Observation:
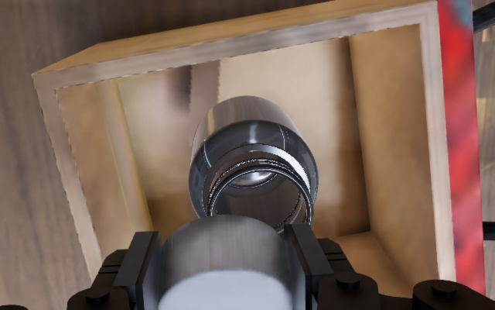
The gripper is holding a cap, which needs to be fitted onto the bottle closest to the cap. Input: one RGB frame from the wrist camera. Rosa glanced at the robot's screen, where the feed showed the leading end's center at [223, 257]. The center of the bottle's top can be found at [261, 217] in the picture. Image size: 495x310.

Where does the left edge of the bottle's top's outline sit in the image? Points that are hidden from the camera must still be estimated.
[207, 224]

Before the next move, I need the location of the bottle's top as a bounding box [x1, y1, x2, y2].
[206, 165, 314, 266]

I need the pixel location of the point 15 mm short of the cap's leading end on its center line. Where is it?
[225, 301]

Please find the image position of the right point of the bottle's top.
[314, 210]

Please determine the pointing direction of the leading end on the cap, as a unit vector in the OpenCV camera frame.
[-0.07, -0.66, 0.75]

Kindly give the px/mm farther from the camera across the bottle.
3.0

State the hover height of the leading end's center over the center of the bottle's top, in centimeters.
0.88 cm

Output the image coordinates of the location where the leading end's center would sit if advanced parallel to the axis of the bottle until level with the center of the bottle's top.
[223, 243]

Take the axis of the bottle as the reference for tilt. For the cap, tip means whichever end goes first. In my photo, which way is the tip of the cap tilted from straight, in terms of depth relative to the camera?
Toward the camera

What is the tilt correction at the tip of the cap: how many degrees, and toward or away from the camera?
24.5° away from the camera

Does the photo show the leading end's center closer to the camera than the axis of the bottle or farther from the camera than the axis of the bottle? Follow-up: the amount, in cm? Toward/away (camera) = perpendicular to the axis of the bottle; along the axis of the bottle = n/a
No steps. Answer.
farther, 0.71 cm

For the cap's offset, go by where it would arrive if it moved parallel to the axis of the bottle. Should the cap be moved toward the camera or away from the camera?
toward the camera

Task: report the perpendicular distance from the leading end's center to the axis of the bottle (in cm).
1.44 cm
